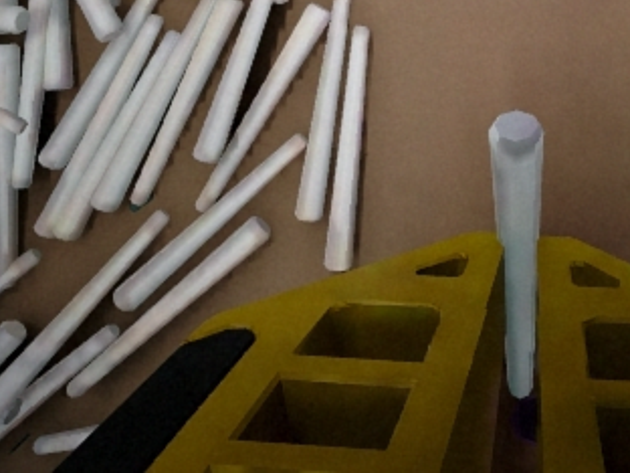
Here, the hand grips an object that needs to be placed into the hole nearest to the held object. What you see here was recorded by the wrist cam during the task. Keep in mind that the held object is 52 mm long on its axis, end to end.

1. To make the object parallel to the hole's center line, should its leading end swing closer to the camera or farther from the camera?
closer

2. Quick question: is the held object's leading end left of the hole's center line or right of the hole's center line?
left

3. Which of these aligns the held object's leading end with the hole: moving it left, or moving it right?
right

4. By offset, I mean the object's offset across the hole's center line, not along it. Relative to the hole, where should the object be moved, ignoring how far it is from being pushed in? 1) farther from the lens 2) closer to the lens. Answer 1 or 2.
2

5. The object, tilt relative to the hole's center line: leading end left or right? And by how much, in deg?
0°

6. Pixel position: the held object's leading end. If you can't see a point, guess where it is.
(520, 389)

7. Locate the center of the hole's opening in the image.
(535, 419)

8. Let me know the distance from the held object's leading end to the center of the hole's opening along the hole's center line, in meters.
0.0010

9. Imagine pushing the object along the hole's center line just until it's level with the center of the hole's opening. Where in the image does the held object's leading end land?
(520, 393)
